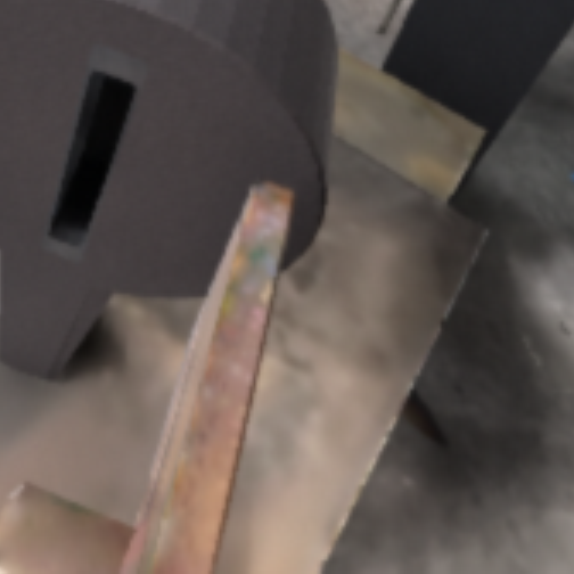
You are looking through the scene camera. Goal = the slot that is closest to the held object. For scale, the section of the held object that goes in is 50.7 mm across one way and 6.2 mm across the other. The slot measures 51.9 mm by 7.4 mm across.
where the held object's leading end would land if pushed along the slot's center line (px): (246, 219)
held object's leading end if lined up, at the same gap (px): (67, 218)
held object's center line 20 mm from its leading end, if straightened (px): (213, 395)
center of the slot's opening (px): (86, 171)
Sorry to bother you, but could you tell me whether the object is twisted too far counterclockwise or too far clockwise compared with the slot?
Counterclockwise
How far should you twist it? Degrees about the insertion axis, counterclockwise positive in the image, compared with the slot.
-5
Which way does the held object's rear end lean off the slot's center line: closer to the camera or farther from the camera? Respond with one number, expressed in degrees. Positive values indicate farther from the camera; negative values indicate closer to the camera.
-1
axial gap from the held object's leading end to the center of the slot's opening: 9.9 mm
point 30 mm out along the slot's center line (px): (19, 334)
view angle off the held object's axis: 58°
